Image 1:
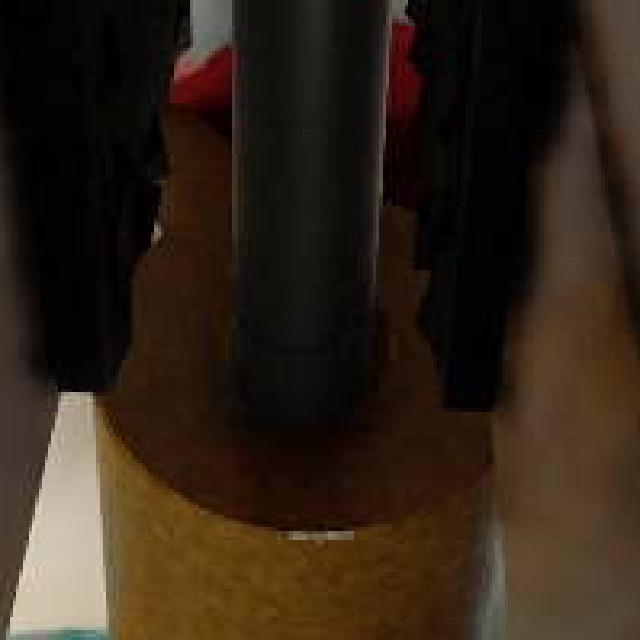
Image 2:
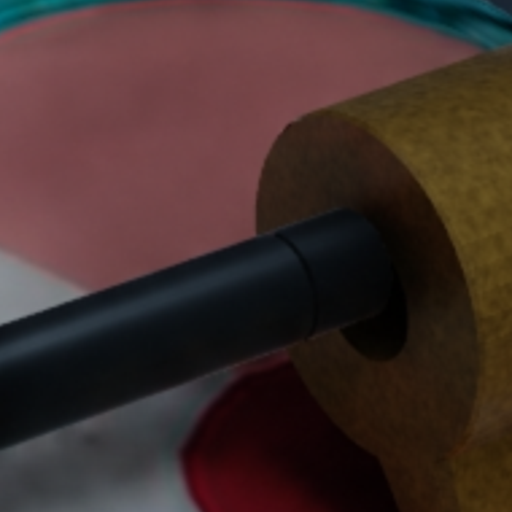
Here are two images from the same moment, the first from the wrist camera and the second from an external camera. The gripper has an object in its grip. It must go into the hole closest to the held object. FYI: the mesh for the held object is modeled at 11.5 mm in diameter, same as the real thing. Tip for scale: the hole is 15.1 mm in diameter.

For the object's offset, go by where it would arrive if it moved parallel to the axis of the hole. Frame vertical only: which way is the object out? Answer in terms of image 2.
Toward the top

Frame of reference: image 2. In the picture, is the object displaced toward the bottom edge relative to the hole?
No

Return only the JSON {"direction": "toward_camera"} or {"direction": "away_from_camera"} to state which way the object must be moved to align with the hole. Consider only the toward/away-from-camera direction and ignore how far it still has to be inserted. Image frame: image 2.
{"direction": "away_from_camera"}

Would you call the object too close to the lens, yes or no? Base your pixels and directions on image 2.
Yes

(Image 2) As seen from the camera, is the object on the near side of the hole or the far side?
near
